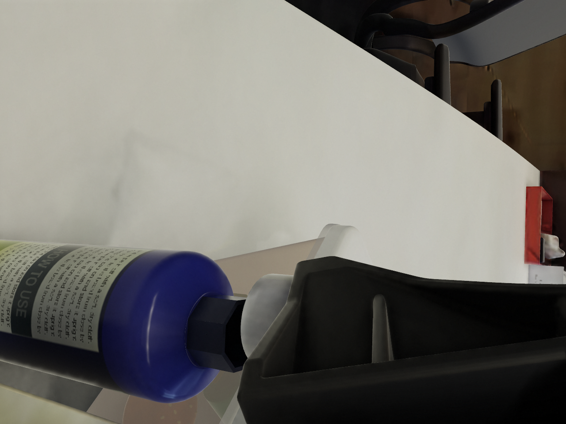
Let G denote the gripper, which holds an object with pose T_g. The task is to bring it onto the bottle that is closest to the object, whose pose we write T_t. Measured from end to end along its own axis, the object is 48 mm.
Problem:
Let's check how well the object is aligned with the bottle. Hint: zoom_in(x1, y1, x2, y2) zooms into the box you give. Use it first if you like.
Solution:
zoom_in(150, 210, 350, 410)
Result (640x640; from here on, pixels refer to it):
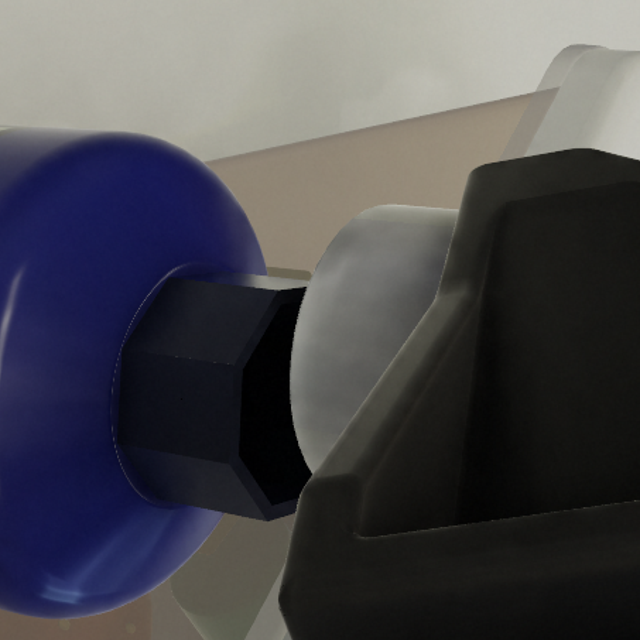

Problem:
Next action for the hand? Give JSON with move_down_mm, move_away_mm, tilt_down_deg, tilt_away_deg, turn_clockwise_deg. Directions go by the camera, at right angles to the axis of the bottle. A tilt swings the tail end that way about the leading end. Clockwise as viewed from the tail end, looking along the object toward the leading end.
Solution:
{"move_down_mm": 5.8, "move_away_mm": -3.4, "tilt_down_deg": 0, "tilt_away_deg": 0, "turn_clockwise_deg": 0}
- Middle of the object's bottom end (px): (373, 350)
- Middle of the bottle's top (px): (300, 400)
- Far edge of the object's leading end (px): (445, 362)
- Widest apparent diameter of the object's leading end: 298 px
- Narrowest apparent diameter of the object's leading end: 155 px
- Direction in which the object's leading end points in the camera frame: [-0.85, -0.02, 0.52]
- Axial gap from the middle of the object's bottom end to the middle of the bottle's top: 5.4 mm
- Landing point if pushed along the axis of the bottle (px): (328, 344)
